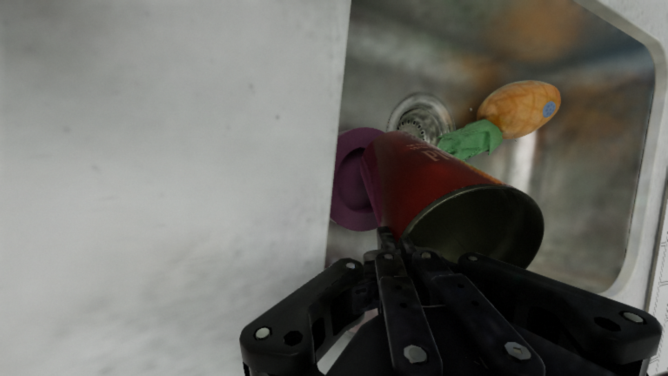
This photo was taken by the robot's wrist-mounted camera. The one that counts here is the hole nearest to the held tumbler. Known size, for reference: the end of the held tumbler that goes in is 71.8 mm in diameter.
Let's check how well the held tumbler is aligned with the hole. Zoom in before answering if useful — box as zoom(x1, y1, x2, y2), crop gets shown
zoom(300, 0, 630, 330)
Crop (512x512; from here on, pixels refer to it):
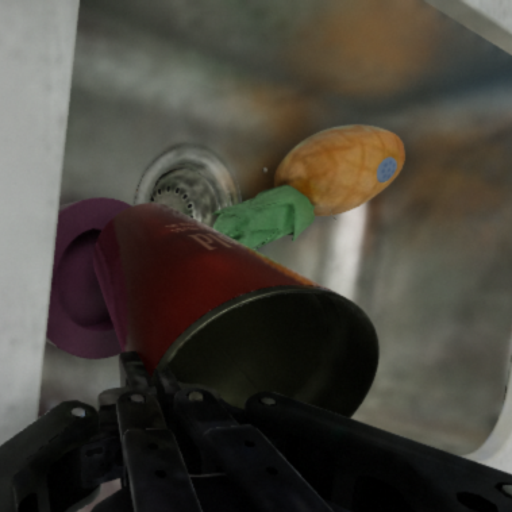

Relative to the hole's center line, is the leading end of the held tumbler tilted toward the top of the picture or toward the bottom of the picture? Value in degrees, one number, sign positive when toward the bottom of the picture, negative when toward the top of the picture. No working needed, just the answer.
-22

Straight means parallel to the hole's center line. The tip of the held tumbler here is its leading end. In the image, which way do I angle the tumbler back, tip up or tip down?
Tip down

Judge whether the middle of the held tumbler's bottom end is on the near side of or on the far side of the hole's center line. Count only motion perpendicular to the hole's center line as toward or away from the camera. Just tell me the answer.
far side

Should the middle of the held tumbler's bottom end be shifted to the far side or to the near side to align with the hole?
near side

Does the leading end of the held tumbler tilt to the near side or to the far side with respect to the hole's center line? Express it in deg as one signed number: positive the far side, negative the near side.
14

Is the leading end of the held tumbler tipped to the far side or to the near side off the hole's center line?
far side

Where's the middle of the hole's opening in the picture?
[103, 279]

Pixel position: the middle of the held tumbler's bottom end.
[143, 252]

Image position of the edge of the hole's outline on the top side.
[108, 227]

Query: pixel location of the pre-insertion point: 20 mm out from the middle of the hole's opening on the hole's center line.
[118, 282]

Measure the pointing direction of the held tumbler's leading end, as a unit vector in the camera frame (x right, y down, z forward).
[-0.12, -0.45, 0.88]
